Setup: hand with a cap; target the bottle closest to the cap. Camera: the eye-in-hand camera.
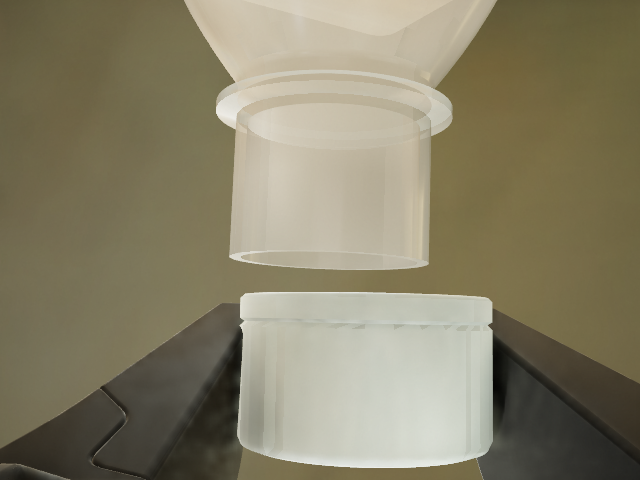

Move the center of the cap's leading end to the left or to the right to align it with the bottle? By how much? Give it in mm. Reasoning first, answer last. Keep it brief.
Leading end at (365, 296), bottle at (328, 261)
Gap along the axis ≈ 4.0 mm
Pushed straight on, it lands at (366, 266)
Its miss has a component of 37.5 px to the right
Scale that way ≈ 7.8 px/mm
Offset = 37.5 / 7.8 = 4.8 mm
Answer: left, 4.8 mm
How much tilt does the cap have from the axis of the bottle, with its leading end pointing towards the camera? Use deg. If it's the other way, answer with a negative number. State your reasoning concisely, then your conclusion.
If it were straight, the cap would be seen about 87° from end-on
It's seen about 88° from end-on
Its back end leans 88 - 87 = 1° further from the camera, so its leading end points nearer to the camera
Answer: 1
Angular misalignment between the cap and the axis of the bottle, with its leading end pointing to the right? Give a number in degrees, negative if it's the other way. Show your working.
Leading end at (365, 296)
10 mm back along its center line: (364, 374)
If it were straight, that would be at (362, 374)
The difference has a component of 1.5 px to the right
At about 7.75 px/mm, that's 1.5 / 7.75 = 0.2 mm
Its back end leans asin(0.2 / 10) = 1° that way, so its leading end points to the left
Answer: -1
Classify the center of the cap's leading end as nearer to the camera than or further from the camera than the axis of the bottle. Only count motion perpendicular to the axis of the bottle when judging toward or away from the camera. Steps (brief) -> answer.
Leading end at (365, 296), bottle at (328, 261)
Gap along the axis ≈ 4.0 mm
Pushed straight on, it lands at (366, 266)
Its miss has a component of 3.5 px further from the camera
Scale that way ≈ 0.74 px/mm
Offset = 3.5 / 0.74 = 4.7 mm
Answer: further
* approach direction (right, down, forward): [0.04, -0.99, 0.12]
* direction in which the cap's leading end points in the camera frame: [0.02, -0.99, 0.10]
